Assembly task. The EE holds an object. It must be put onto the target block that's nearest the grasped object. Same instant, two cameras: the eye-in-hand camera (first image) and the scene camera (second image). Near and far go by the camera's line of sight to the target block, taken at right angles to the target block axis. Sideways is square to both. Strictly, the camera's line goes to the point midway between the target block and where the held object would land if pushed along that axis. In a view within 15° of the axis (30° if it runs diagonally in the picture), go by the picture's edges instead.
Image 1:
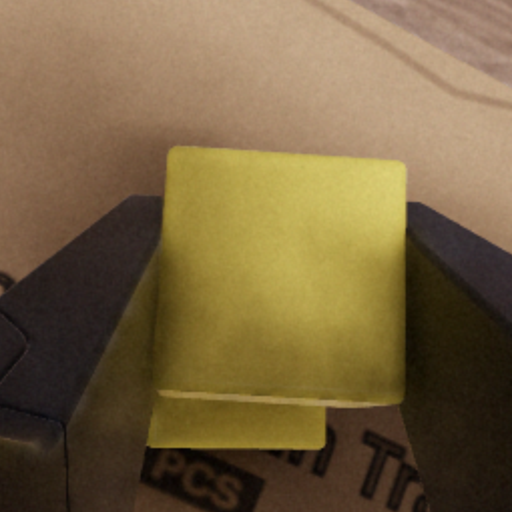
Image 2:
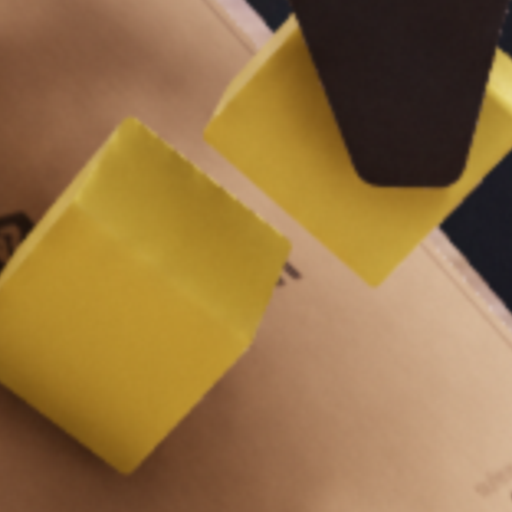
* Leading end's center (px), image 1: [262, 300]
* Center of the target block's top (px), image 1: [241, 354]
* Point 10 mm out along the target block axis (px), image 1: [263, 352]
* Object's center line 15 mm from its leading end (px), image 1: [274, 283]
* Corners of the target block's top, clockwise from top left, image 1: [154, 256], [328, 266], [328, 450], [146, 449]
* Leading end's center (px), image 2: [296, 187]
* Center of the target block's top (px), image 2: [190, 223]
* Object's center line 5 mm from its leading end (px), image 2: [326, 155]
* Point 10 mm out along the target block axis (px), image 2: [241, 164]
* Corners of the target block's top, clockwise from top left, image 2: [130, 109], [297, 242], [254, 344], [70, 201]
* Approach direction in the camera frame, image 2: [-0.60, 0.62, 0.50]
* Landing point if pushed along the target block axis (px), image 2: [235, 255]
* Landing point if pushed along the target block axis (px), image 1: [237, 306]
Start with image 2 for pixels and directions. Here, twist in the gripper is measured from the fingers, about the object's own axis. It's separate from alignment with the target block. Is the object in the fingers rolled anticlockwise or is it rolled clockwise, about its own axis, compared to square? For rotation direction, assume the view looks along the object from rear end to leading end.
Clockwise
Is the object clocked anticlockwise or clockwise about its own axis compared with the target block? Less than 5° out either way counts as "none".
none
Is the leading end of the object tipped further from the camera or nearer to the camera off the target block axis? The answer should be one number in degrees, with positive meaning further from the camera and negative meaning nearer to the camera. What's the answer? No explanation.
-12
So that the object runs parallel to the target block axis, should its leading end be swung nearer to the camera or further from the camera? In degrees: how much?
12° further
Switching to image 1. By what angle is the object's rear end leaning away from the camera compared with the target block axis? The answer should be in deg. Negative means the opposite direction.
-12
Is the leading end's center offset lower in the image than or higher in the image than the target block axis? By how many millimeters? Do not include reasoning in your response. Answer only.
6.5 mm higher
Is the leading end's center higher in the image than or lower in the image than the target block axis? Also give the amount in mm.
6.5 mm higher
